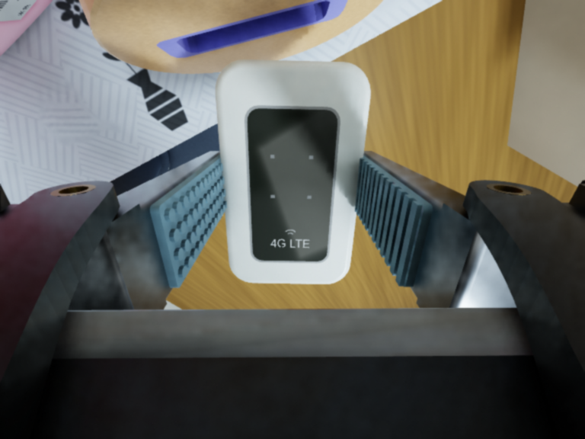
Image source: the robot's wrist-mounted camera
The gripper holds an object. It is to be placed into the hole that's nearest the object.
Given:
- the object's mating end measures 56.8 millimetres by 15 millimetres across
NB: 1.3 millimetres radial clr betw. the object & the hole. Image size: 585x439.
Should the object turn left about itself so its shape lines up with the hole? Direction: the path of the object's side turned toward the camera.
no
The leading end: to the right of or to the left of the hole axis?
right
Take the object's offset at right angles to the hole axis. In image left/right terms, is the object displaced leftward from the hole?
No
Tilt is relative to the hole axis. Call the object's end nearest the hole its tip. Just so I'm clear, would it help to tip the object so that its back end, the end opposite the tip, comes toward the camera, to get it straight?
Yes
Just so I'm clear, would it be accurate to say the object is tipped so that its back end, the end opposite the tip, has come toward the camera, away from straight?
No
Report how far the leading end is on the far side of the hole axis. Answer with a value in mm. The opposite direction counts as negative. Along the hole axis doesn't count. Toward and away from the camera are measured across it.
-13.0
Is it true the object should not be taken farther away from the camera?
No
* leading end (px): [293, 63]
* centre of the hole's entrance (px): [254, 29]
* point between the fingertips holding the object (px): [291, 177]
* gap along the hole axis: 17.5 mm
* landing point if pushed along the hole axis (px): [282, 6]
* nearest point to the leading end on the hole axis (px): [265, 78]
